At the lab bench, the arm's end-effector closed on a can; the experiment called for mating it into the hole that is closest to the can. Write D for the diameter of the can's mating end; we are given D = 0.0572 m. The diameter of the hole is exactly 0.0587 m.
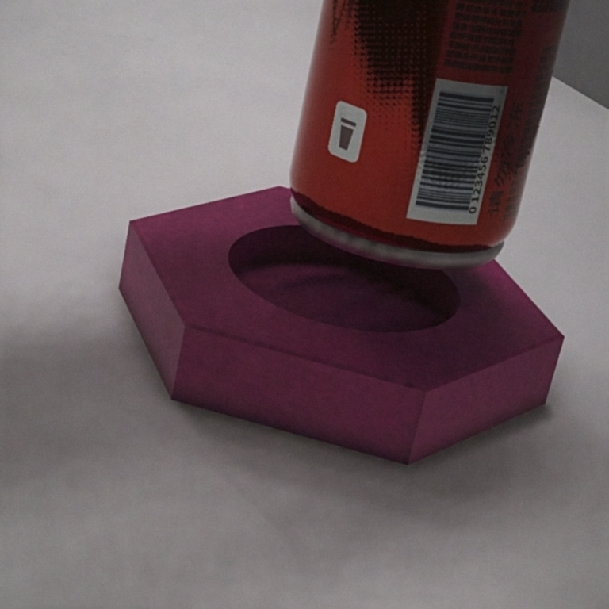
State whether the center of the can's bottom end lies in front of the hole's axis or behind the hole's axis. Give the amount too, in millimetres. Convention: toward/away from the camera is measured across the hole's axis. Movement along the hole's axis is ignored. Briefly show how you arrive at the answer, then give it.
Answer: Bottom at (395, 230), hole at (344, 275)
Gap along the axis ≈ 11.8 mm
Pushed straight in, it lands at (384, 273)
Its miss has a component of 11.5 px away from the viewer
Scale that way ≈ 1.61 px/mm
Offset = 11.5 / 1.61 = 7.1 mm
Final answer: Behind, 7.1 mm

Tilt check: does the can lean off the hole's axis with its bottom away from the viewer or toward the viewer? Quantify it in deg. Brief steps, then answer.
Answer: Bottom at (395, 230)
50 mm back along its center line: (437, 34)
If it were straight, that would be at (440, 39)
The difference has a component of 4.4 px away from the viewer
At about 1.14 px/mm, that's 4.4 / 1.14 = 3.9 mm
Its top leans asin(3.9 / 50) = 4° that way, so its bottom points toward the viewer
Final answer: Toward, 4°

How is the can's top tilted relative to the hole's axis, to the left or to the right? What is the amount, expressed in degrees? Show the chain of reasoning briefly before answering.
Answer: Bottom at (395, 230)
50 mm back along its center line: (437, 34)
If it were straight, that would be at (440, 39)
The difference has a component of 3.7 px to the left
At about 4.23 px/mm, that's 3.7 / 4.23 = 0.9 mm
Its top leans asin(0.9 / 50) = 1° that way, so its bottom points to the right
Final answer: Left, 1°
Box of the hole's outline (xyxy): [228, 225, 459, 332]
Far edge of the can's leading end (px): (401, 200)
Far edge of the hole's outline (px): (355, 232)
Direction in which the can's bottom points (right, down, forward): [-0.18, 0.92, 0.35]
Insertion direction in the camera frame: [-0.19, 0.89, 0.42]
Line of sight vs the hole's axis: 66°
